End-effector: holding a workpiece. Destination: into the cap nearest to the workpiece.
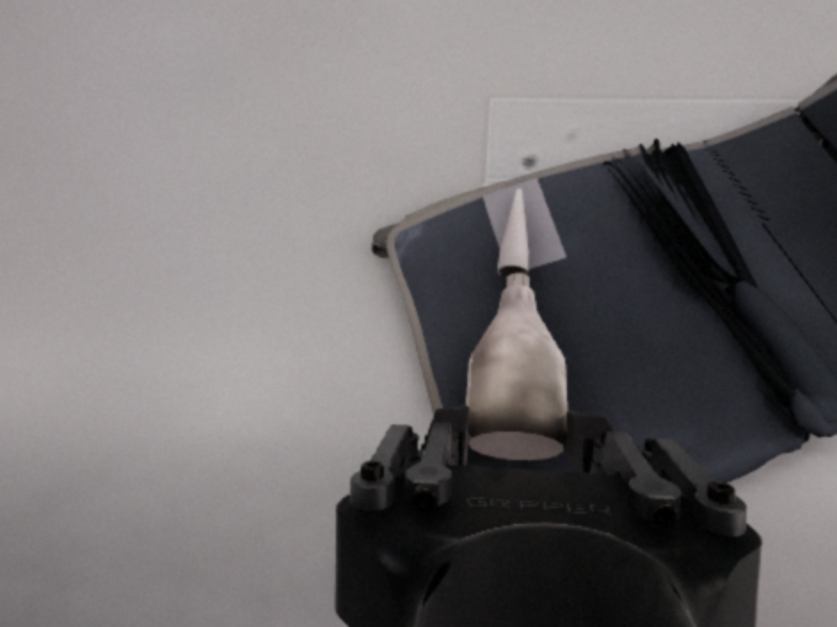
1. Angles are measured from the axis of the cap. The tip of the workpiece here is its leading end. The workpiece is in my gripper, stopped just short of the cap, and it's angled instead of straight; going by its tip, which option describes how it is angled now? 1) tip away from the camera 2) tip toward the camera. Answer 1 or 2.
1

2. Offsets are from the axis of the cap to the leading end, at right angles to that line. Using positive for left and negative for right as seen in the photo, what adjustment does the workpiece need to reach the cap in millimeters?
+3 mm

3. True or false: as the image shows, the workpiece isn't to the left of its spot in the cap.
True

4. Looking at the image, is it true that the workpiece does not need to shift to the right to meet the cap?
Yes

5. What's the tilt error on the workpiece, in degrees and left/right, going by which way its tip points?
3° left

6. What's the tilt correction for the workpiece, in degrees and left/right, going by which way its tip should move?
3° right
